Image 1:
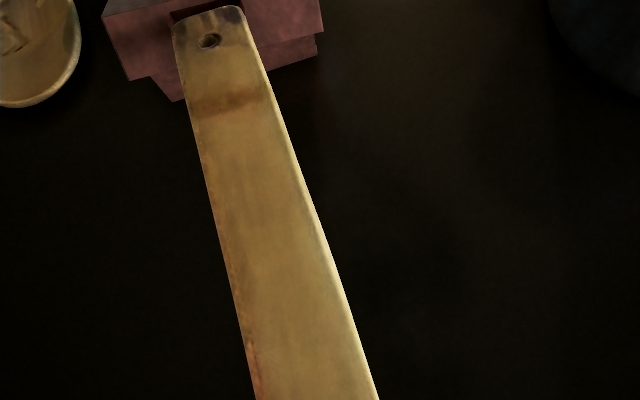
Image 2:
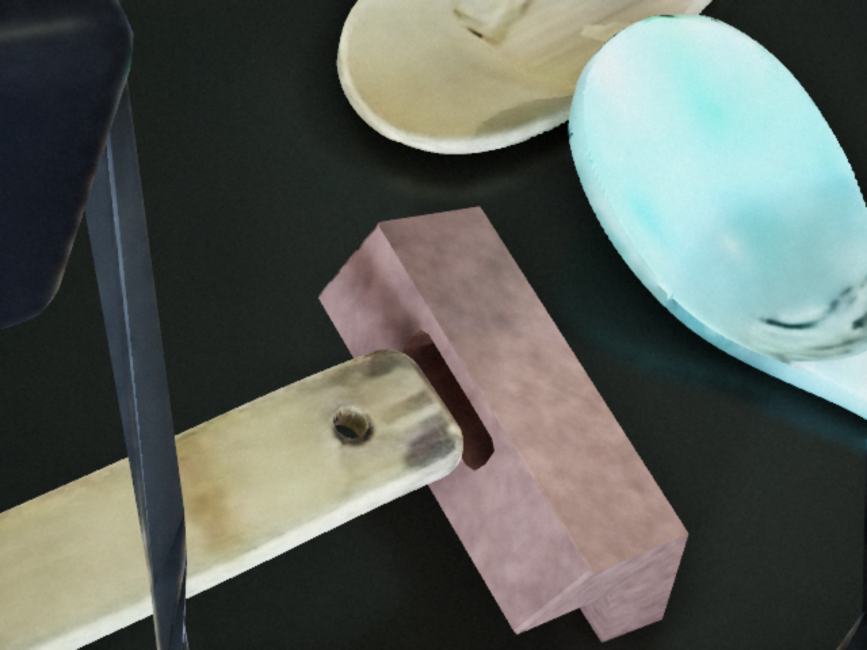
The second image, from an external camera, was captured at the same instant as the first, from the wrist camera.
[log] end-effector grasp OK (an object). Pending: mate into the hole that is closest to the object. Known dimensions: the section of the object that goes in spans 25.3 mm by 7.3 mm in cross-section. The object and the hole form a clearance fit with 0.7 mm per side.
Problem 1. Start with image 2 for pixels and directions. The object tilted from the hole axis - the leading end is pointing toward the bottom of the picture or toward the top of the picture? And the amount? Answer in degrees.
up, 8°
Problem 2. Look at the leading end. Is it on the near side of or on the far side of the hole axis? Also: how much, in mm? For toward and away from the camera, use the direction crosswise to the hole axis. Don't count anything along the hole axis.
near side, 0.4 mm
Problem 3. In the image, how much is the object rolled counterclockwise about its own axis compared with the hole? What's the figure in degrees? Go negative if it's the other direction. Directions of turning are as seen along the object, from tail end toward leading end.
3
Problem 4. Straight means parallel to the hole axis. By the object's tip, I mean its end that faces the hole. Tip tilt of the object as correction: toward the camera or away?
As correction, the tip should be tilted 17° away from the camera.
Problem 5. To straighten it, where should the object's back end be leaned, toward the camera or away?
It should be leaned toward the camera.
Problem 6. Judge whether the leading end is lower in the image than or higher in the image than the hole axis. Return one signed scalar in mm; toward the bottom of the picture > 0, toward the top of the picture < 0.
-0.1
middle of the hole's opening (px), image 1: (206, 16)
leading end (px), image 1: (206, 17)
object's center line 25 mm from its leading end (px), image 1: (219, 63)
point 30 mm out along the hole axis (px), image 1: (211, 44)
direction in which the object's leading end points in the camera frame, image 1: [-0.29, -0.77, 0.56]
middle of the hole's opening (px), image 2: (447, 399)
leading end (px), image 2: (437, 402)
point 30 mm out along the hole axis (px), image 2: (320, 434)
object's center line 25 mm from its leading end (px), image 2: (315, 456)
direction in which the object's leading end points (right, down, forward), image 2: [0.81, -0.34, 0.47]
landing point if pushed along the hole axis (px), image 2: (449, 399)
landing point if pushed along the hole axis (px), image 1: (206, 15)
